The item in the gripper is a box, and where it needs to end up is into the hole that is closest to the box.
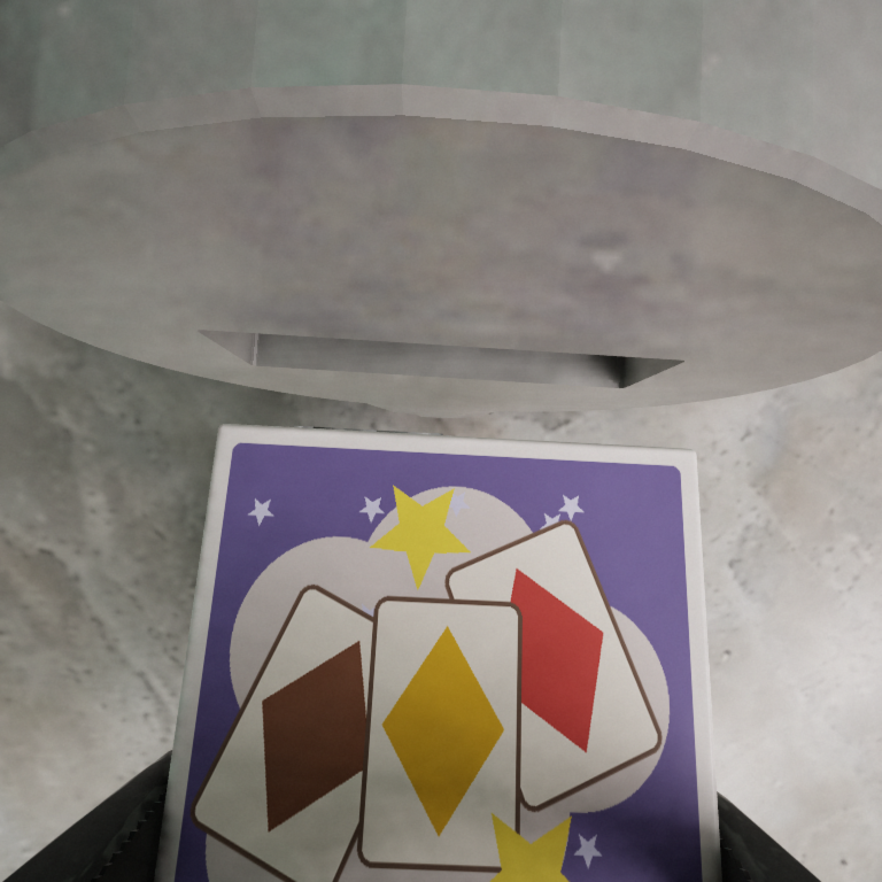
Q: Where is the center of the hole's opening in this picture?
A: [441, 363]
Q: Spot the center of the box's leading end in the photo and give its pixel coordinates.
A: [455, 447]
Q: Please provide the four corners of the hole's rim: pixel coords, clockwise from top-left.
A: [194, 329], [687, 360], [623, 388], [251, 365]
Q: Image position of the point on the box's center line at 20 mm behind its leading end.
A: [448, 606]
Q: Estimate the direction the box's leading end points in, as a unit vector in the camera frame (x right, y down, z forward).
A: [0.05, -0.98, 0.21]
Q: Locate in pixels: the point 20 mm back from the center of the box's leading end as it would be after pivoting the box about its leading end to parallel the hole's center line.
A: [447, 602]
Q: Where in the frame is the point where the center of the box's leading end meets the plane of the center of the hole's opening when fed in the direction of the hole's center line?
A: [460, 364]
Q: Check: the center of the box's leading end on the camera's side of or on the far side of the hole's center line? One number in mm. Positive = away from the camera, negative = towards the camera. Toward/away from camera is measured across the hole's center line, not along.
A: 0.0
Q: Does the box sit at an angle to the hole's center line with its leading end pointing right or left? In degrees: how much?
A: 0°
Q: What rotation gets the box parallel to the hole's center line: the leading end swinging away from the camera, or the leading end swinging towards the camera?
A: Towards
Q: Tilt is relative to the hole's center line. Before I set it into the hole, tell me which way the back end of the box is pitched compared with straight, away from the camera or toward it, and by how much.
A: Toward the camera by 8°
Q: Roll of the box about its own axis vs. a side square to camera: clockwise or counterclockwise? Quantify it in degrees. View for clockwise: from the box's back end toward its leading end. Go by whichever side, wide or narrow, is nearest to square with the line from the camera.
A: 3° clockwise
